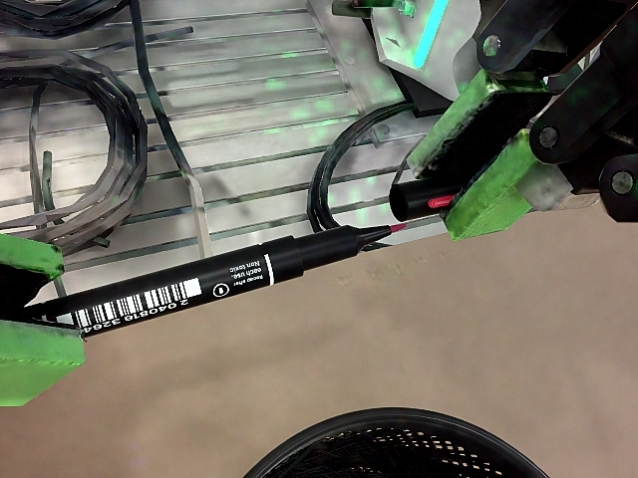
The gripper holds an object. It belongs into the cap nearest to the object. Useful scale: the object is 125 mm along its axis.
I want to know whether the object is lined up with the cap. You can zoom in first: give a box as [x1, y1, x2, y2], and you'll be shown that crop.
[280, 130, 480, 330]
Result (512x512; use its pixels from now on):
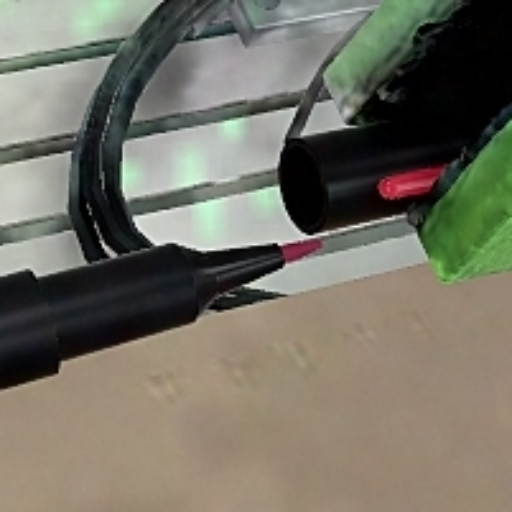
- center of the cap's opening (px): [302, 186]
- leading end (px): [322, 243]
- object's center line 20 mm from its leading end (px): [144, 293]
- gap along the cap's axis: 2.9 mm
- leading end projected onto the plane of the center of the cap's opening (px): [346, 238]
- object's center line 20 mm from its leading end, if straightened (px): [147, 282]
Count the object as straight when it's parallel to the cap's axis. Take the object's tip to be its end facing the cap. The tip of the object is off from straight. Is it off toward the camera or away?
toward
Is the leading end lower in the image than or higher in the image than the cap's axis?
lower
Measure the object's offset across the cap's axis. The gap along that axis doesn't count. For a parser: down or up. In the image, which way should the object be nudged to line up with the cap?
up
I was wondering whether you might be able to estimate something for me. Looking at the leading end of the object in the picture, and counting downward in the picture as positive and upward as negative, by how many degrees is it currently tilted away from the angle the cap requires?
-3°
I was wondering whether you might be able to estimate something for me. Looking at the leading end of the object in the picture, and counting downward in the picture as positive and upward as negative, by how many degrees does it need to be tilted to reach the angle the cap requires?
+3°
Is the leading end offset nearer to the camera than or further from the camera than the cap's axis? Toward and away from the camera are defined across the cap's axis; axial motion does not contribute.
nearer
